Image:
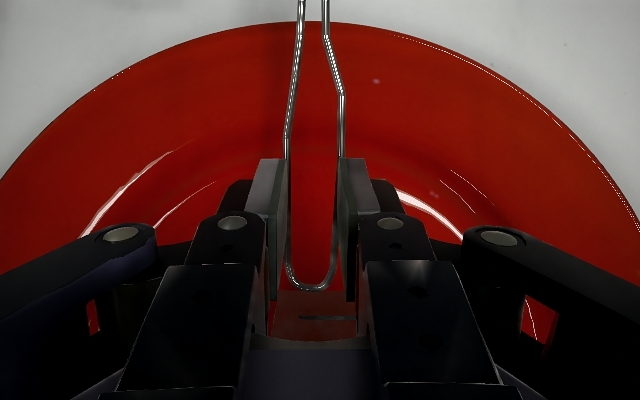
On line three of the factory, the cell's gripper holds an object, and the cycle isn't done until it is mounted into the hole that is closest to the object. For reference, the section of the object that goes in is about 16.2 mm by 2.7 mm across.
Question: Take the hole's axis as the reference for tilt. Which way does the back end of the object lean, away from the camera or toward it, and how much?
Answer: Toward the camera, 10 degrees.
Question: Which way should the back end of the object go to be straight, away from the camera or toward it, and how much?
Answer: Away from the camera, 10 degrees.
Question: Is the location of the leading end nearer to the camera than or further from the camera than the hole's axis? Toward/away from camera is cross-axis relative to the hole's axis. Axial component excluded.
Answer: further
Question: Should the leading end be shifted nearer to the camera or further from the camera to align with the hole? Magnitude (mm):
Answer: 8 mm nearer
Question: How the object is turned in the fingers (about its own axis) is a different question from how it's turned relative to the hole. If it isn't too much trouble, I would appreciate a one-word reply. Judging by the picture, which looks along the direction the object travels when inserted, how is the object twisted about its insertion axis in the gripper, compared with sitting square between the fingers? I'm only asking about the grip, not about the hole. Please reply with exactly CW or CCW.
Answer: CW
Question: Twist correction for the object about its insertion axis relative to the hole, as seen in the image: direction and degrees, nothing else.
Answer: counterclockwise 16°
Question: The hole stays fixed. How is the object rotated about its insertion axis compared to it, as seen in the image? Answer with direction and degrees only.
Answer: clockwise 16 degrees
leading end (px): [308, 291]
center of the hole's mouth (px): [329, 317]
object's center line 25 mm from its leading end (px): [311, 208]
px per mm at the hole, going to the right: 3.6
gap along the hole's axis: 5 mm
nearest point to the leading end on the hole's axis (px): [329, 299]
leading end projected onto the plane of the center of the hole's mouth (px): [308, 308]
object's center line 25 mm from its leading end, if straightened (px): [310, 205]
